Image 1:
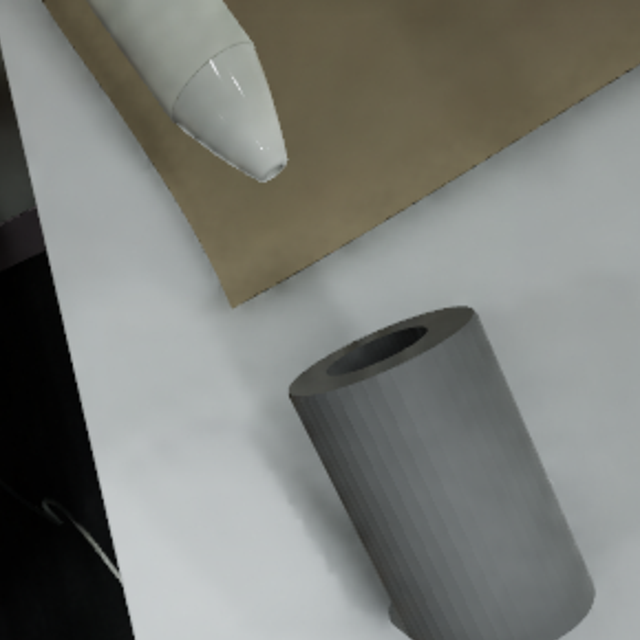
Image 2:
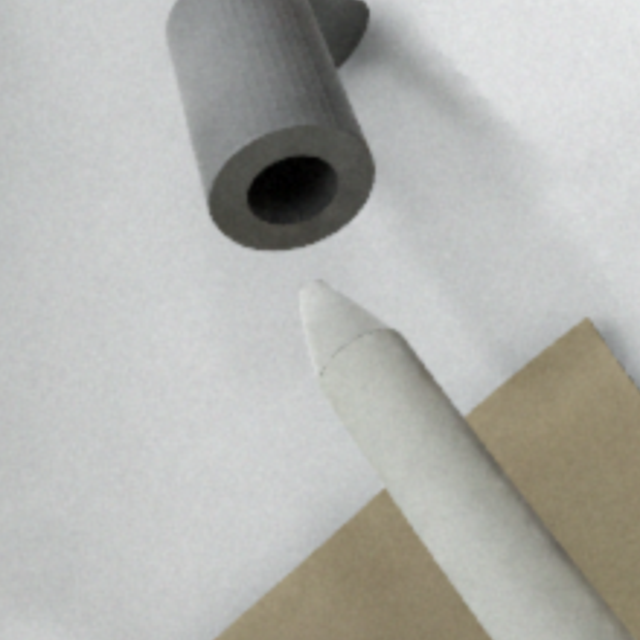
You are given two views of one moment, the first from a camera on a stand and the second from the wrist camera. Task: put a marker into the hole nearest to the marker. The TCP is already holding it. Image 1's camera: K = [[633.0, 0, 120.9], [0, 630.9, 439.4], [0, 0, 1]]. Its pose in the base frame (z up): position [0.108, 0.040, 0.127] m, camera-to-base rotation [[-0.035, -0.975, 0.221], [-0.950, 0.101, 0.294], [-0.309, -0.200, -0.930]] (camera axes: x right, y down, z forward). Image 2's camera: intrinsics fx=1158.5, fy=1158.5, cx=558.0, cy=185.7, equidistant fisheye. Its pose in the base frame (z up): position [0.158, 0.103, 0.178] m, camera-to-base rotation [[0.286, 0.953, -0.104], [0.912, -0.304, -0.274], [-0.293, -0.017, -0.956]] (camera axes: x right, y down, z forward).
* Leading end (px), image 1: [274, 172]
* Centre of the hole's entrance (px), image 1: [374, 350]
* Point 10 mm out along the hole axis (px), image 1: [339, 274]
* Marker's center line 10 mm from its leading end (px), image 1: [218, 94]
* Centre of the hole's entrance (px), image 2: [293, 191]
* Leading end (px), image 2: [311, 289]
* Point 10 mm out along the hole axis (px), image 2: [312, 247]
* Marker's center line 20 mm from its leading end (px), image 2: [407, 427]
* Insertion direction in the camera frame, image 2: [-0.39, -0.68, 0.63]
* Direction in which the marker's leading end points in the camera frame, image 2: [-0.58, -0.65, 0.48]
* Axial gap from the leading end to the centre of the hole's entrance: 23.1 mm
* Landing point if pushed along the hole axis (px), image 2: [264, 149]
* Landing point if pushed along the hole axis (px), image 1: [369, 372]

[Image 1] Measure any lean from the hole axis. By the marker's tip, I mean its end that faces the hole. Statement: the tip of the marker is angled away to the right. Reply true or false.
true

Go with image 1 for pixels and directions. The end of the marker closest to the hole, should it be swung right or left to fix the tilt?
It should be swung left.

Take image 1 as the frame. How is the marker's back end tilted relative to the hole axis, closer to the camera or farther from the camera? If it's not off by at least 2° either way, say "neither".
Farther

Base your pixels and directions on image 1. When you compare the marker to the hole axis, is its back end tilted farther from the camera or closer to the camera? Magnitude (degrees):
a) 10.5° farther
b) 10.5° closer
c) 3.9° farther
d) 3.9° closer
a

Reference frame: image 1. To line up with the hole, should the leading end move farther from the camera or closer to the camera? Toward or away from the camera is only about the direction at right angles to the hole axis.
Farther

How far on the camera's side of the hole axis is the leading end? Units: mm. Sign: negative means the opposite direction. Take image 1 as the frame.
8.6

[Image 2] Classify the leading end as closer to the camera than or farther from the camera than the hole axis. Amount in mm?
8.5 mm closer

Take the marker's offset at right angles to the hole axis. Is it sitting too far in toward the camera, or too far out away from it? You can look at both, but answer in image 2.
Too far in toward the camera
